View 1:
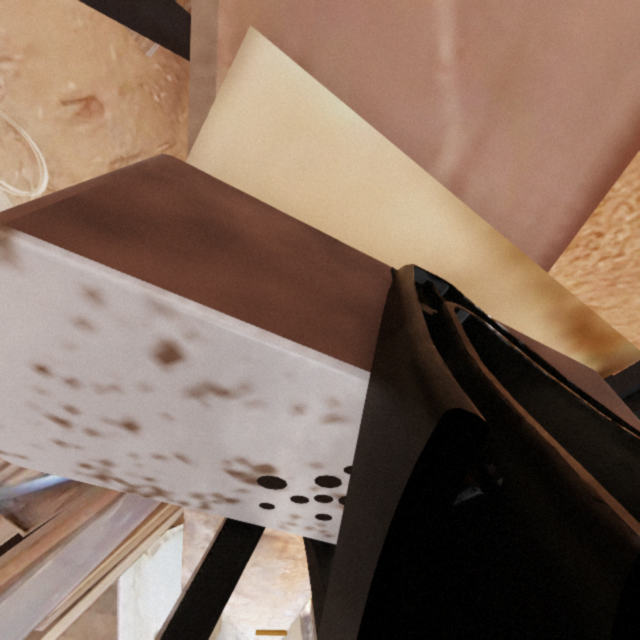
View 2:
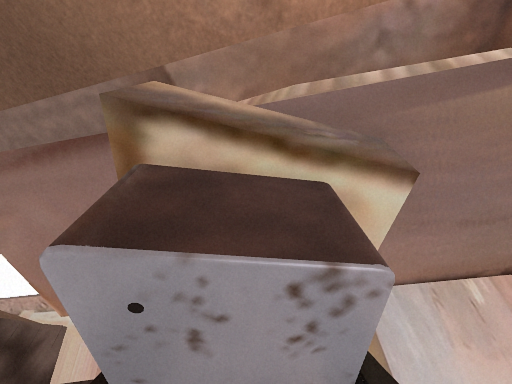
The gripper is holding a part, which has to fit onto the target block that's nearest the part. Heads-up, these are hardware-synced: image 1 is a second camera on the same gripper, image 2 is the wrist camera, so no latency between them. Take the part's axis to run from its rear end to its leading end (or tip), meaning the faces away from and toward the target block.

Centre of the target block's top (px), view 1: (360, 345)
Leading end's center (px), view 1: (349, 358)
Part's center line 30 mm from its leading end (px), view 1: (350, 462)
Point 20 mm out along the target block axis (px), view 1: (364, 389)
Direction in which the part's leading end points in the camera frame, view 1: [0.07, -0.62, 0.78]
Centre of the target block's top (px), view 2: (243, 280)
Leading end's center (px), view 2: (240, 306)
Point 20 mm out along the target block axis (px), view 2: (236, 324)
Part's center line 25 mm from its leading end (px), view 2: (239, 375)
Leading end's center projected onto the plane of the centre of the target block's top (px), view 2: (243, 286)
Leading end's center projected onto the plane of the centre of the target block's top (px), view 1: (349, 339)
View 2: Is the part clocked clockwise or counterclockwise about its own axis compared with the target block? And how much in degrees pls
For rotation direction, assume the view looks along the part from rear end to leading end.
Counterclockwise, 7 deg
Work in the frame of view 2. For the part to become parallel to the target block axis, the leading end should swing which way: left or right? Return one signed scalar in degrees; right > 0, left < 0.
7
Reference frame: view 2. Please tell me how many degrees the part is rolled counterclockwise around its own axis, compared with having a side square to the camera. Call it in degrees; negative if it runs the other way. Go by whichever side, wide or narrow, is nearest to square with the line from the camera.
2
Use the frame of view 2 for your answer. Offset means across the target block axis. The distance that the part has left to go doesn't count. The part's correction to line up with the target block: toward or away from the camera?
Toward
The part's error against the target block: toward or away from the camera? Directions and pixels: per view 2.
Away
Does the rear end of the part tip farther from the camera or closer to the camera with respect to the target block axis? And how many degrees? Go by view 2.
Closer, 4 deg
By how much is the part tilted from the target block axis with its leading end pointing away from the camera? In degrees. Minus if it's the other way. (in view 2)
4
